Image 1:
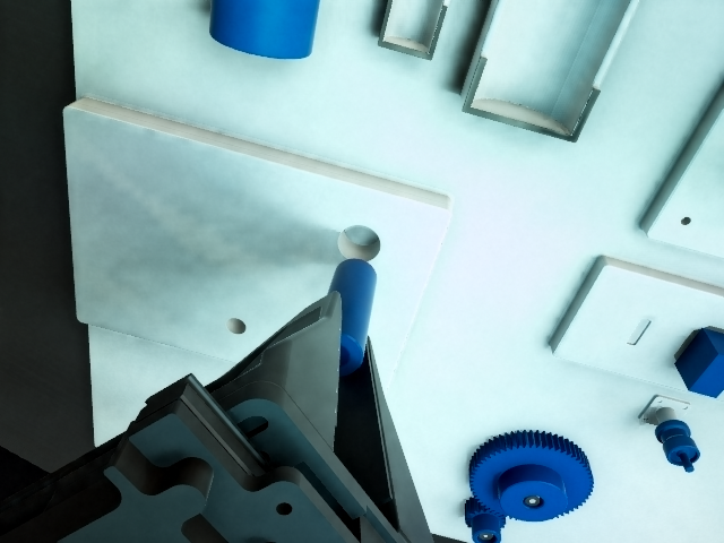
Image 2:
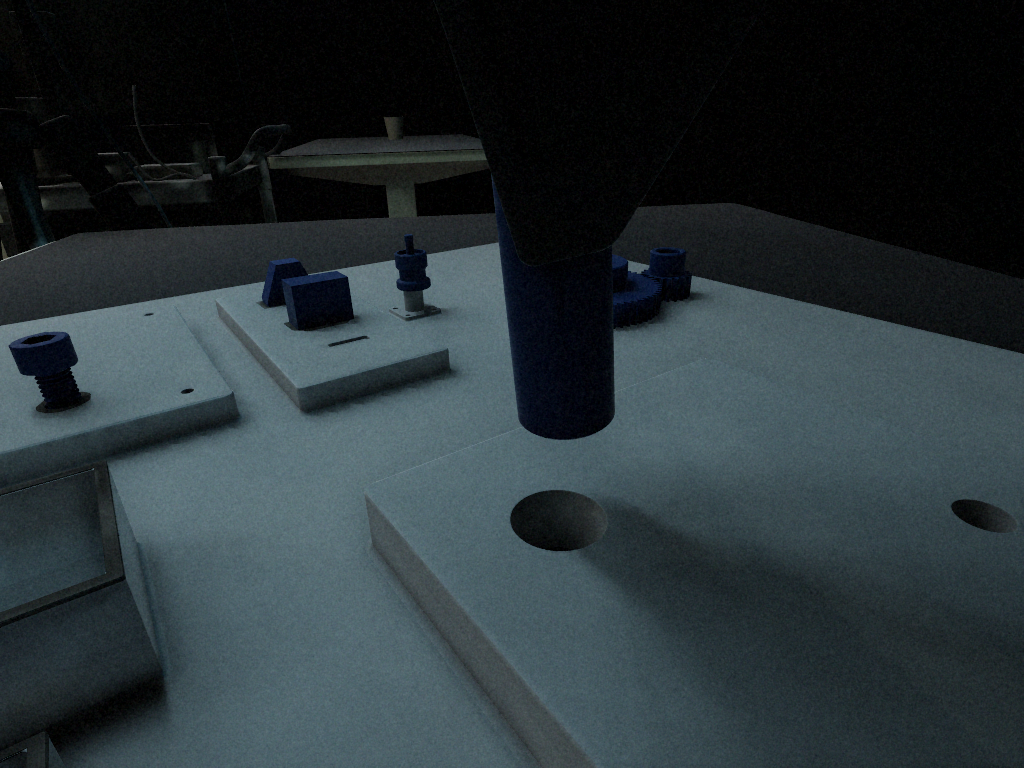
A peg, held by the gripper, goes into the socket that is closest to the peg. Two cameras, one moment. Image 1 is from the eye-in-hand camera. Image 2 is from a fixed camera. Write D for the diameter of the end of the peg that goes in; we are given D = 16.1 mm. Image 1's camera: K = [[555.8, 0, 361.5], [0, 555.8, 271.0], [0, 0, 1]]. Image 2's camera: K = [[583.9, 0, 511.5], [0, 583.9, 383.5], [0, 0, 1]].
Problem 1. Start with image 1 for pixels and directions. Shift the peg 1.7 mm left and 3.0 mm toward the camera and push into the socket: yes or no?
No. Tilt the peg's rear end 6 degrees away from the camera, pivoting on its leading end. Then make that move, and slide it straight in.
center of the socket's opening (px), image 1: (359, 244)
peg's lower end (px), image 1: (355, 277)
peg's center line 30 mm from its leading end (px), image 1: (344, 320)
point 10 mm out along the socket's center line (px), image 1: (355, 257)
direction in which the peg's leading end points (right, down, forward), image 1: [0.11, -0.45, 0.89]
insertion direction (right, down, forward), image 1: [0.12, -0.54, 0.83]
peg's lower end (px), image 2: (566, 414)
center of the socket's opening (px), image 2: (558, 517)
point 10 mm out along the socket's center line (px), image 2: (559, 469)
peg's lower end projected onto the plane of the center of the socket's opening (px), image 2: (564, 506)
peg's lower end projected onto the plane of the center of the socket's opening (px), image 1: (361, 251)
